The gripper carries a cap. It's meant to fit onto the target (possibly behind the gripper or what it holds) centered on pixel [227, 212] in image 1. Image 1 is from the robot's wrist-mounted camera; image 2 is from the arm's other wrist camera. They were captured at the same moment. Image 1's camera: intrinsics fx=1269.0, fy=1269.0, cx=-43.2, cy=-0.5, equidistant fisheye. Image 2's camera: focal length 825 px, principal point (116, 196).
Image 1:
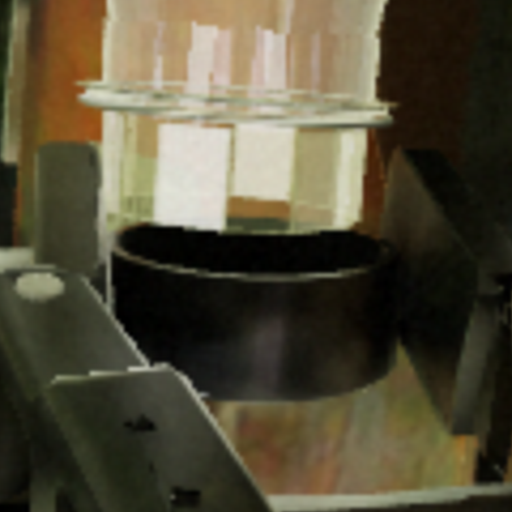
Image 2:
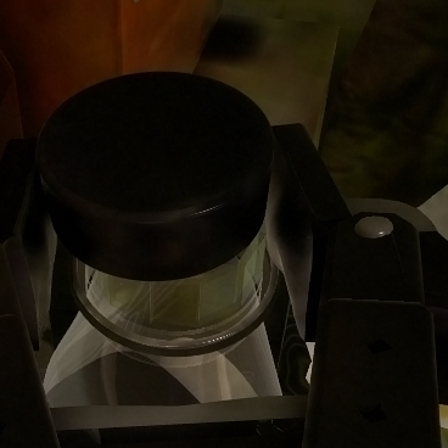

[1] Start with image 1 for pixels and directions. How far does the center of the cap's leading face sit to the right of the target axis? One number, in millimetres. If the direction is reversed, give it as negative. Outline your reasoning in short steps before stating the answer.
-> Leading end at (251, 241), target at (227, 212)
Gap along the axis ≈ 3.5 mm
Pushed straight on, it lands at (253, 214)
Its miss has a component of 26.3 px to the right
Scale that way ≈ 7.85 px/mm
Offset = 26.3 / 7.85 = 3.4 mm
So: 3.4
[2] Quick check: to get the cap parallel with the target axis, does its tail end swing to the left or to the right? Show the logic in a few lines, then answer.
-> Leading end at (251, 241)
10 mm back along its center line: (247, 317)
If it were straight, that would be at (243, 318)
The difference has a component of 4.0 px to the right
At about 7.75 px/mm, that's 4.0 / 7.75 = 0.5 mm
Its tail end leans asin(0.5 / 10) = 3° that way, so its leading end points to the left
So: Left
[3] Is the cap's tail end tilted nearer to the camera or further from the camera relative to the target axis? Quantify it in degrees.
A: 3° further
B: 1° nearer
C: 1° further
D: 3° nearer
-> A
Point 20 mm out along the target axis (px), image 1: (212, 364)
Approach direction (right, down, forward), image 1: [0.07, -1.00, 0.01]
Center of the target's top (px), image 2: (175, 214)
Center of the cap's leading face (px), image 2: (157, 203)
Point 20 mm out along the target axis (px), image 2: (178, 129)
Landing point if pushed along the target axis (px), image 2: (157, 216)
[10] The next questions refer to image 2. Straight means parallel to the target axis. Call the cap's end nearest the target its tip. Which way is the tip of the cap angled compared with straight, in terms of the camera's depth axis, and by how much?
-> Toward the camera, 3°
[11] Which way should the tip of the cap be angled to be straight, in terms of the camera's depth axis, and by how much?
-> Away from the camera, 3°
